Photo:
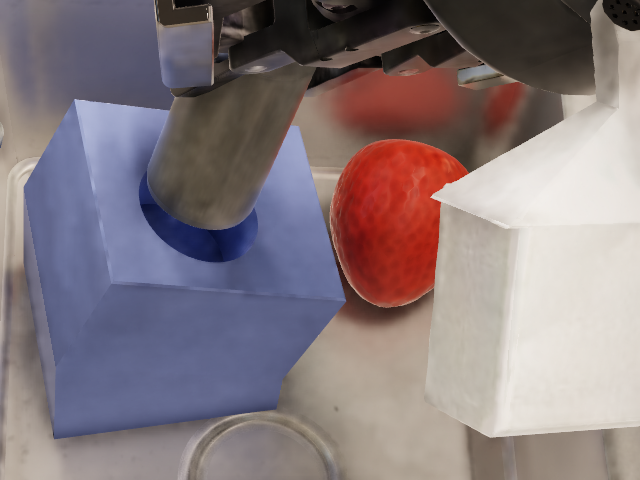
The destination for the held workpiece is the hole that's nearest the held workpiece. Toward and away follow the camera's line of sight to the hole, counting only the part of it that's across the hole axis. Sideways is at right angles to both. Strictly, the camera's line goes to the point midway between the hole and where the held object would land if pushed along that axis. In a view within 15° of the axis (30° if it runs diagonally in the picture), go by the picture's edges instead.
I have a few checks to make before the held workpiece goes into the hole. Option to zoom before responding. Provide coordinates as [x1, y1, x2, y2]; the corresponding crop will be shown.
[20, 40, 300, 320]
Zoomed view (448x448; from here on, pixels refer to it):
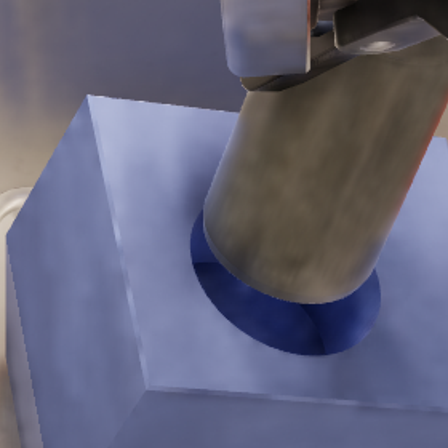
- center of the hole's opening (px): (286, 270)
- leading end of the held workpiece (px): (285, 244)
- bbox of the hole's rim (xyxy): [190, 186, 380, 355]
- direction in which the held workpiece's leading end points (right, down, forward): [-0.34, 0.70, 0.62]
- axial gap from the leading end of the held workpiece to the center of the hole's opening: 5.2 mm
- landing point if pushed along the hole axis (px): (272, 263)
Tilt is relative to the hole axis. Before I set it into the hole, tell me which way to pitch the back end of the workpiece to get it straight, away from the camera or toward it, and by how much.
Toward the camera by 5.8°
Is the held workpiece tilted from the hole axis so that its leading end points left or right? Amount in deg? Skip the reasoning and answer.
right, 8.9°
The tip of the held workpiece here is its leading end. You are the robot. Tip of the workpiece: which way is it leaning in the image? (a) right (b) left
a
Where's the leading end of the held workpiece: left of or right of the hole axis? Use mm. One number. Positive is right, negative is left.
-2.4
